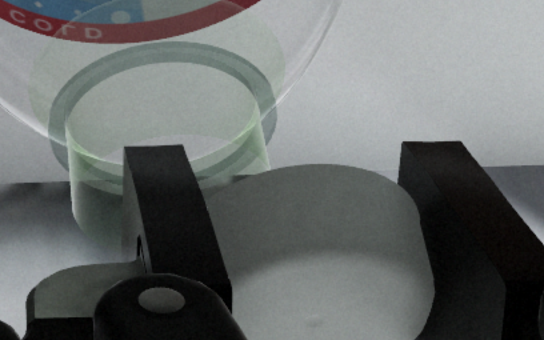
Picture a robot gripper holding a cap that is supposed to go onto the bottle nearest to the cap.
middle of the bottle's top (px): (162, 128)
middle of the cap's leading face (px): (298, 239)
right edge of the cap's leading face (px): (419, 222)
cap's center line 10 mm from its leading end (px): (312, 313)
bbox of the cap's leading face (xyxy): [179, 163, 419, 306]
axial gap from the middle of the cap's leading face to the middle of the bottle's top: 17.9 mm
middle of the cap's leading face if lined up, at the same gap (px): (178, 247)
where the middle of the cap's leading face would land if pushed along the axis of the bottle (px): (275, 121)
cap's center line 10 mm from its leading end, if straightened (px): (313, 313)
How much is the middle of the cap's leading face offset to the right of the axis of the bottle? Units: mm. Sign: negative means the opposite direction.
13.7
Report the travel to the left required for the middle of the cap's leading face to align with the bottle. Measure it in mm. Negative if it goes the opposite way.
13.7
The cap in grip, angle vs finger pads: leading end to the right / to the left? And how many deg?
0°
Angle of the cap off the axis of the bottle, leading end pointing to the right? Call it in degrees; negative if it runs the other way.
0
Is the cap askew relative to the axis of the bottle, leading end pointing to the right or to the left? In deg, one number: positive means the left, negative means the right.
0
